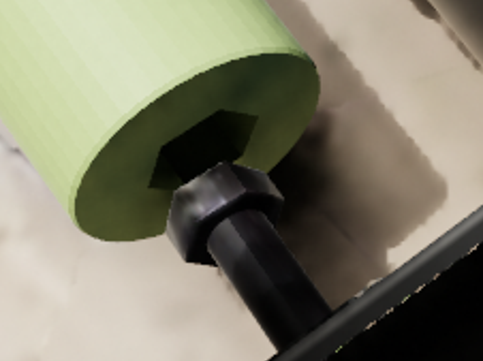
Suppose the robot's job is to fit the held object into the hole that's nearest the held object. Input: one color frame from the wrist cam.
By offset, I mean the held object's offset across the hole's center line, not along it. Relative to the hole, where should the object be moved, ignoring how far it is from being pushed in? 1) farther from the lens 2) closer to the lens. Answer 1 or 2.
2

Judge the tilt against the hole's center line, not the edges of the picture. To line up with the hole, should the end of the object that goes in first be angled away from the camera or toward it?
toward

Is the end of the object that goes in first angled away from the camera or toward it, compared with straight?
away

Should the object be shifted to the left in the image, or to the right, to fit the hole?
It should be shifted to the right.

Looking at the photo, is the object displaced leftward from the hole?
Yes
